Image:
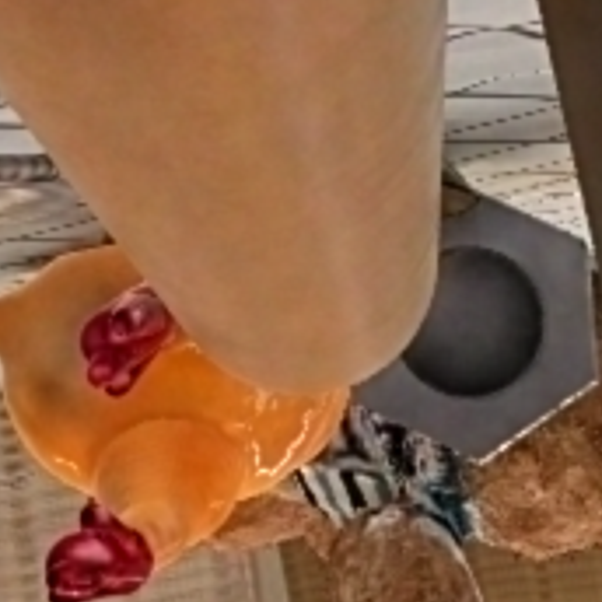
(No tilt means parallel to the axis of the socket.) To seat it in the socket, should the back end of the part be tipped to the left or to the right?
left

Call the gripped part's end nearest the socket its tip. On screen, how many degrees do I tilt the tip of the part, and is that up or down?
6°, up
